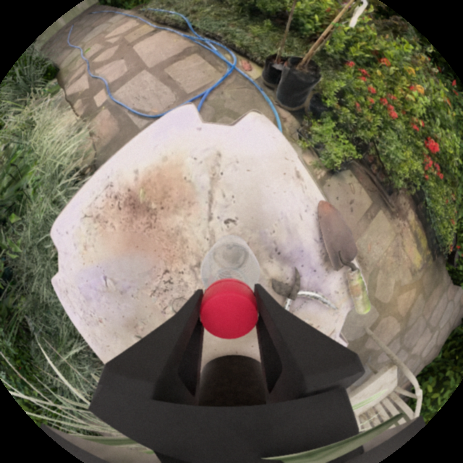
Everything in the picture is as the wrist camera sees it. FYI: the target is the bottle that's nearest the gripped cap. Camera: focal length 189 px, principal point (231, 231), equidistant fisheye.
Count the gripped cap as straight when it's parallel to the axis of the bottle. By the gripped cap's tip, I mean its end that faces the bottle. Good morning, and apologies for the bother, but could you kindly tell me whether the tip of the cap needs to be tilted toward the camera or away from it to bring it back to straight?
Away
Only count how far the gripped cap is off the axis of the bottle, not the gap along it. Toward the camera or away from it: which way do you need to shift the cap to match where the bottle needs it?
Away
